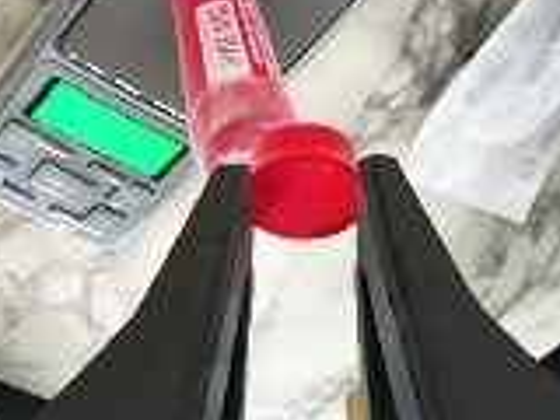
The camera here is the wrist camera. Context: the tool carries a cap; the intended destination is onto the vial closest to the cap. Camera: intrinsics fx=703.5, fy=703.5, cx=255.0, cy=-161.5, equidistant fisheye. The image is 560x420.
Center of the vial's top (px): (255, 178)
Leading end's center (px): (304, 160)
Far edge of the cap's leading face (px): (312, 195)
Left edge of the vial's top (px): (207, 190)
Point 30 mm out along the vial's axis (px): (295, 332)
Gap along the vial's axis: 3.7 mm
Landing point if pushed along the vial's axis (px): (298, 144)
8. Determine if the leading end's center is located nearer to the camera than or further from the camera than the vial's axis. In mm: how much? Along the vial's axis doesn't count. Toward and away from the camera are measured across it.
Nearer, 4.8 mm
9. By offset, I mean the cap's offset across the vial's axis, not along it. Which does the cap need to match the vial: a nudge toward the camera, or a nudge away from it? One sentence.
It needs a nudge away from the camera.
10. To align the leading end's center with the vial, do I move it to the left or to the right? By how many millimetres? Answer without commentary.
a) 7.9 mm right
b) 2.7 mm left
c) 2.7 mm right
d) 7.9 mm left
d
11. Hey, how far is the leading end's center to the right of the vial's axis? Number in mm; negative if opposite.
7.9
